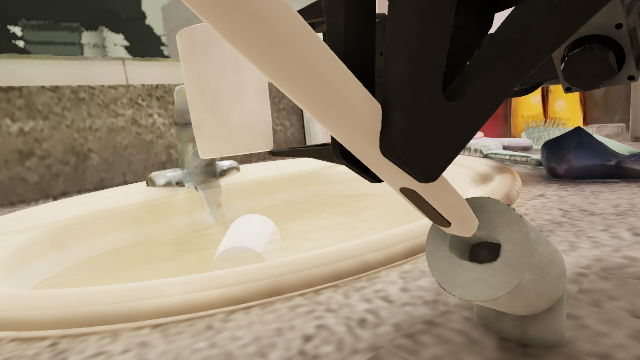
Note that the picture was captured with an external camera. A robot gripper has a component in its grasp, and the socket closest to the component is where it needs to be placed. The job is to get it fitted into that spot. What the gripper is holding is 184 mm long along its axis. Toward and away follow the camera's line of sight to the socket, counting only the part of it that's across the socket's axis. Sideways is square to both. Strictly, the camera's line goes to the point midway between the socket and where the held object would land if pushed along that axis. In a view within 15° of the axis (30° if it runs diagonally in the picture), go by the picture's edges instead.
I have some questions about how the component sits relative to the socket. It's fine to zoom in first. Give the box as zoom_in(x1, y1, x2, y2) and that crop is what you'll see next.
zoom_in(400, 160, 540, 300)
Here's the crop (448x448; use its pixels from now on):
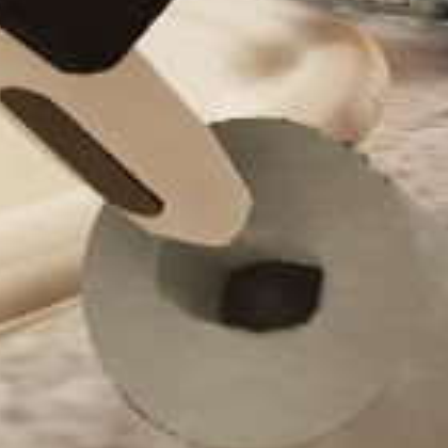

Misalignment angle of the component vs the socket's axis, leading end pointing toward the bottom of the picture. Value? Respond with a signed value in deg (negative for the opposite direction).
+9

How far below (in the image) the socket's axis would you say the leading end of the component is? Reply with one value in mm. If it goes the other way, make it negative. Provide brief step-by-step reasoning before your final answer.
Leading end at [212, 227], socket at [235, 276]
Gap along the axis ≈ 7.1 mm
Pushed straight in, it lands at [246, 248]
Its miss has a component of 30.0 px toward the top of the picture
Scale that way ≈ 12.12 px/mm
Offset = 30.0 / 12.12 = 2.5 mm
So: -2.5

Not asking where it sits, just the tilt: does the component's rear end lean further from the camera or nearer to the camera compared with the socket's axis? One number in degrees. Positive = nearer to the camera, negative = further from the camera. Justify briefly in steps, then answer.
Leading end at [212, 227]
20 mm back along its center line: [75, 93]
If it were straight, that would be at [93, 156]
The difference has a component of 54.0 px further from the camera
At about 12.62 px/mm, that's 54.0 / 12.62 = 4.3 mm
Its rear end leans asin(4.3 / 20) = 12° that way, so its leading end points nearer to the camera
So: -12

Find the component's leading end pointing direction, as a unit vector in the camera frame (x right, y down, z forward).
[0.68, 0.54, 0.50]
